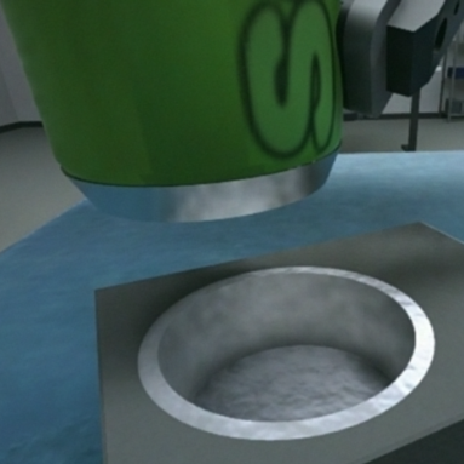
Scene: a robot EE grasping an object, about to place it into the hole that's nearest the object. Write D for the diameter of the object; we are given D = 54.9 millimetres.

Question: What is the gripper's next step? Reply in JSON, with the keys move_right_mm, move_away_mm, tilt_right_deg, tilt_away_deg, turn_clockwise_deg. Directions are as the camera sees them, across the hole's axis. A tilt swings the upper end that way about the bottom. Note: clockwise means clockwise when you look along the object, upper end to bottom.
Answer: {"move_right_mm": 12.5, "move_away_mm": -9.9, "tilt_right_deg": 1, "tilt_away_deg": 2, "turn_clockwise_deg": 0}
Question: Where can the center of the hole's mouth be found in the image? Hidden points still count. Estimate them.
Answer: (289, 328)
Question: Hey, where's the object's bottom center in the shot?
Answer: (215, 180)
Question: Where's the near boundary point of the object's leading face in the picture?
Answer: (211, 221)
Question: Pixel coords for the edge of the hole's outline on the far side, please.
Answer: (277, 273)
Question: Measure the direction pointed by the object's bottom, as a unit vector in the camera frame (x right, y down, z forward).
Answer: [0.04, 0.86, 0.51]
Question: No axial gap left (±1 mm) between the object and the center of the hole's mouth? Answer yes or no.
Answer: no
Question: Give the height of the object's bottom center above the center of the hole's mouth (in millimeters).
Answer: 33.5 mm
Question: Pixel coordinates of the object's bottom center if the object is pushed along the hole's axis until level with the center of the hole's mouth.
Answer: (235, 313)
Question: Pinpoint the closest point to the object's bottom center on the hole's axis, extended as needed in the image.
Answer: (278, 188)
